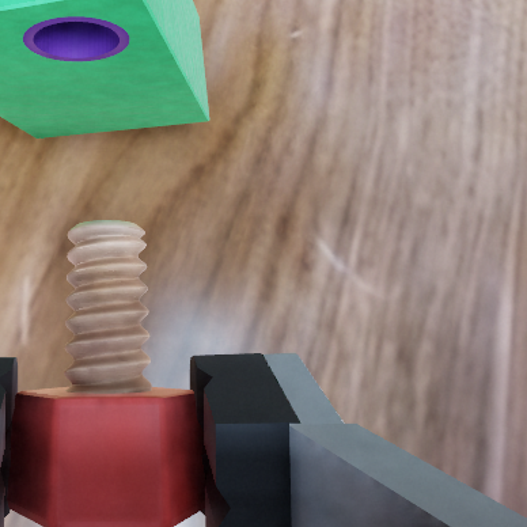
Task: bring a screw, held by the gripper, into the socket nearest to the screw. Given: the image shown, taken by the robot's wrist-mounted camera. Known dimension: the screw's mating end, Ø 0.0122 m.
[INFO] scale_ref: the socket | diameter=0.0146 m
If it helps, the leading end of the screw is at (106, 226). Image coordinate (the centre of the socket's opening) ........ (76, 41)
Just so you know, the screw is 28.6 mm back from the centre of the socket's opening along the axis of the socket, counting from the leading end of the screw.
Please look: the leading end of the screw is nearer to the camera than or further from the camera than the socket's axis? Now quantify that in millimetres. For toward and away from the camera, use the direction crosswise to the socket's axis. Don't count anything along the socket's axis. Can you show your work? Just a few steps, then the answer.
Leading end at (106, 226), socket at (76, 41)
Gap along the axis ≈ 28.6 mm
Pushed straight in, it lands at (104, 59)
Its miss has a component of 18.1 px further from the camera
Scale that way ≈ 2.31 px/mm
Offset = 18.1 / 2.31 = 7.8 mm
Final answer: 7.8 mm further
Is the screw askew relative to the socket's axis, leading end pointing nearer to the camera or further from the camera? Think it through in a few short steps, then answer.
If it were straight, the screw would be seen about 83° from end-on
It's seen about 80° from end-on
Its back end leans 83 - 80 = 3° nearer to the camera, so its leading end points further from the camera
Final answer: further
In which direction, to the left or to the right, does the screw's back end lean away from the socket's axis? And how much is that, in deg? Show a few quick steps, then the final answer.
Leading end at (106, 226)
30 mm back along its center line: (108, 471)
If it were straight, that would be at (109, 468)
The difference has a component of 1.8 px to the left
At about 7.64 px/mm, that's 1.8 / 7.64 = 0.2 mm
Its back end leans asin(0.2 / 30) = 0° that way
Final answer: 0 deg
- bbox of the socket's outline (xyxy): [33, 21, 119, 57]
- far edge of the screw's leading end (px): (105, 233)
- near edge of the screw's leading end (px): (107, 218)
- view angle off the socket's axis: 65 deg
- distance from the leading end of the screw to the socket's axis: 9.3 mm
